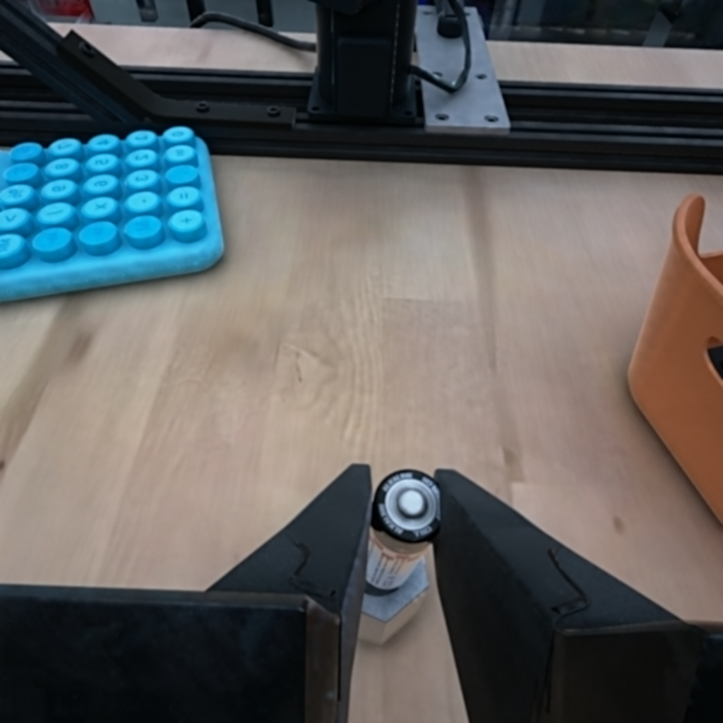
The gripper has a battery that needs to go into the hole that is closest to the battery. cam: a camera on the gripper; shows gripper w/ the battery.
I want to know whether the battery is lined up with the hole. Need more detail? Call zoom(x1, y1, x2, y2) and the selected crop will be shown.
zoom(290, 440, 490, 640)
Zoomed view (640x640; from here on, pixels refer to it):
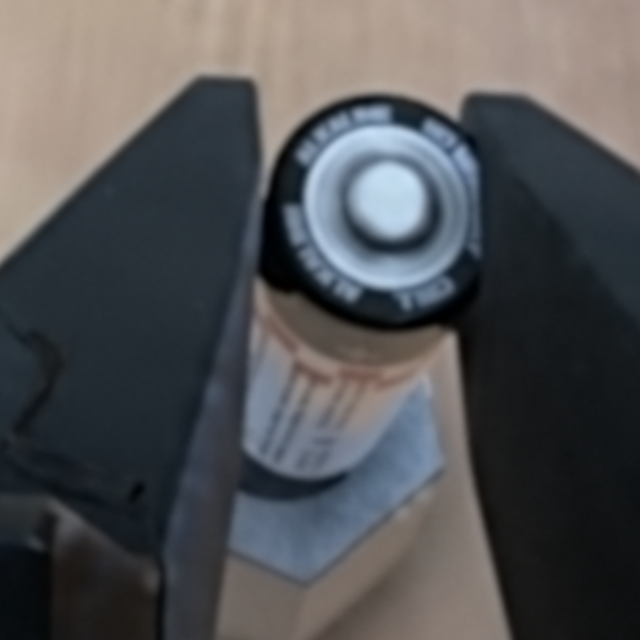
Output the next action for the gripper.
Tilt the battery's upper end 3 deg to the left and 4 deg away from the viewer, pivoting on its bottom. Shift the battery 2.0 mm to the left. Then slide it straight in.
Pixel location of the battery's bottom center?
[306, 387]
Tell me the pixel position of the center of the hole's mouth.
[279, 396]
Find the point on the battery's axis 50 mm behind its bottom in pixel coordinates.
[389, 199]
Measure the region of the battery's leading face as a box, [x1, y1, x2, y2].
[220, 300, 390, 479]
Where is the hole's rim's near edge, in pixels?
[260, 499]
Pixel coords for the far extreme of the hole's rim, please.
[297, 300]
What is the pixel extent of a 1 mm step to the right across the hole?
11.8
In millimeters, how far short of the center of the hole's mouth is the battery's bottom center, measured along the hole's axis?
5.0 mm
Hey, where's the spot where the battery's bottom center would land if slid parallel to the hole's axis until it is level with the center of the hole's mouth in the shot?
[302, 405]
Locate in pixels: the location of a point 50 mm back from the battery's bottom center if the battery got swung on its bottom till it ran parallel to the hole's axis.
[358, 128]
